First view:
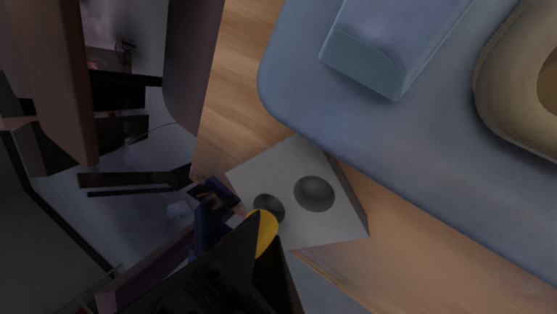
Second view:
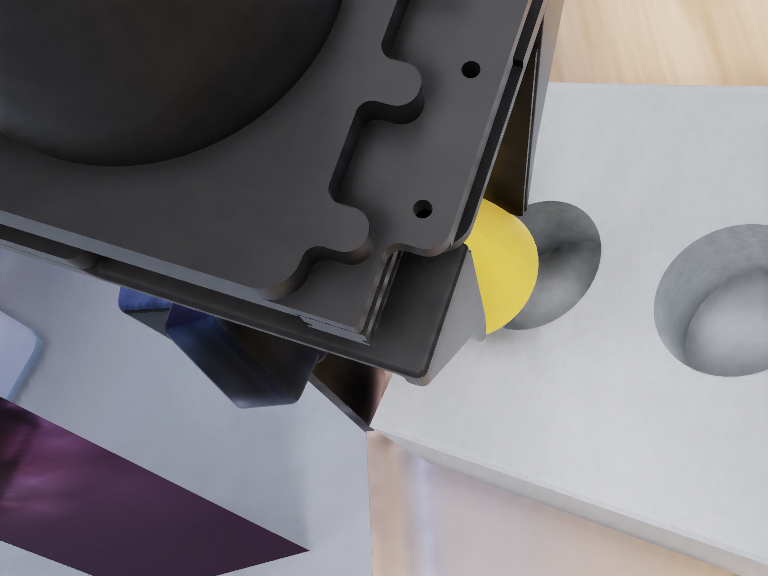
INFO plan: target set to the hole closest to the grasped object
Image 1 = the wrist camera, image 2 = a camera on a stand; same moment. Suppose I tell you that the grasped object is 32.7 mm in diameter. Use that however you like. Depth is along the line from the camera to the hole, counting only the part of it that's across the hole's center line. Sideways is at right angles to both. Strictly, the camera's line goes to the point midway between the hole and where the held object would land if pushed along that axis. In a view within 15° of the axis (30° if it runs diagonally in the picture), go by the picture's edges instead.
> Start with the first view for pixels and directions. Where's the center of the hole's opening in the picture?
[268, 209]
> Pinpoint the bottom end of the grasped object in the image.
[262, 223]
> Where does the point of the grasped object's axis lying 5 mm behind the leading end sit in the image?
[260, 226]
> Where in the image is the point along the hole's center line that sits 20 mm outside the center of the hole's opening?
[258, 222]
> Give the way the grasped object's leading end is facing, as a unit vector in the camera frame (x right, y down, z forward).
[0.21, -0.32, 0.93]
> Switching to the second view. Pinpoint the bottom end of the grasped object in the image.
[472, 272]
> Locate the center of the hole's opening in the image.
[532, 263]
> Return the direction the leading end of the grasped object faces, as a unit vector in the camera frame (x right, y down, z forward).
[0.45, 0.33, 0.83]
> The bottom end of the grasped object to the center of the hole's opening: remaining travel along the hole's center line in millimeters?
7.4 mm
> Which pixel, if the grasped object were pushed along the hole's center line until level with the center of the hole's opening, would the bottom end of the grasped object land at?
[487, 286]
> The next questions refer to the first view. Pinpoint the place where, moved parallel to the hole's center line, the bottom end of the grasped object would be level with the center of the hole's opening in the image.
[265, 218]
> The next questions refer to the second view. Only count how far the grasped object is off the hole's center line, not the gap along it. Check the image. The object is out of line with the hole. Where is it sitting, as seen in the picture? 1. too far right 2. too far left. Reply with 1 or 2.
2
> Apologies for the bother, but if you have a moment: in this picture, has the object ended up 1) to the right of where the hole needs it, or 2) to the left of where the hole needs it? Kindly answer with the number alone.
2
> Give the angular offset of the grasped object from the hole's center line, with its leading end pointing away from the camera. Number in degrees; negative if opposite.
10
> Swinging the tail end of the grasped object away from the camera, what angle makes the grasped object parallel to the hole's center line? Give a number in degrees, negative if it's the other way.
10
